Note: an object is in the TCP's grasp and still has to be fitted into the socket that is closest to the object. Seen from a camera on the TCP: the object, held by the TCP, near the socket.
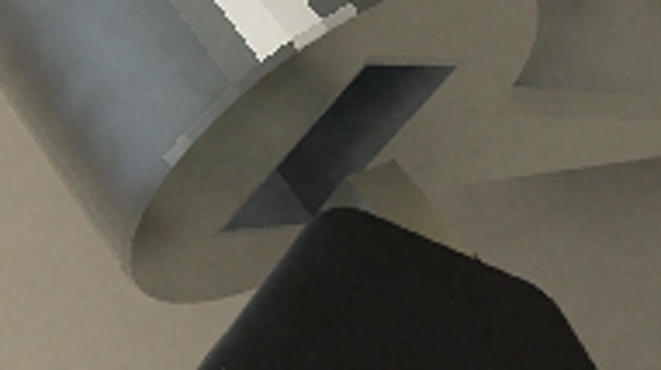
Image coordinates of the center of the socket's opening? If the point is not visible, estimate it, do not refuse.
(339, 148)
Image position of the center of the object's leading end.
(331, 217)
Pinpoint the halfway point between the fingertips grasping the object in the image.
(380, 318)
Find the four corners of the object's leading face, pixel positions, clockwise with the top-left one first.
(345, 176), (394, 158), (319, 255), (270, 275)
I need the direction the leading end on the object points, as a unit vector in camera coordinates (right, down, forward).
[-0.60, -0.73, 0.33]
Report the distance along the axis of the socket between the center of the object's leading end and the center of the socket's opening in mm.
1.8 mm
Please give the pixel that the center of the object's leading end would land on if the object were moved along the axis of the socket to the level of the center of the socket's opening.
(314, 194)
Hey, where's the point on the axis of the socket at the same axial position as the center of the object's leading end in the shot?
(357, 171)
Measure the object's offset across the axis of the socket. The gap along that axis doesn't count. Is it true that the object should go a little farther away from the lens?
No
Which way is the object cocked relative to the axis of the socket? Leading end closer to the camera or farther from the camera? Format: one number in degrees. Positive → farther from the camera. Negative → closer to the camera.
-4
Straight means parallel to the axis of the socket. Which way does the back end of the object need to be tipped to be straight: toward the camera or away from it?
The back end needs to be tipped toward the camera.
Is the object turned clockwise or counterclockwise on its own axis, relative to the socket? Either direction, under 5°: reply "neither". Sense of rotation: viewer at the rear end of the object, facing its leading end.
counterclockwise
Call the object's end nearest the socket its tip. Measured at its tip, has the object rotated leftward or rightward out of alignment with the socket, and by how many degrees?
Leftward, 3°
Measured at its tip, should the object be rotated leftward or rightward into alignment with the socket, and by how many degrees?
Rightward, 3°
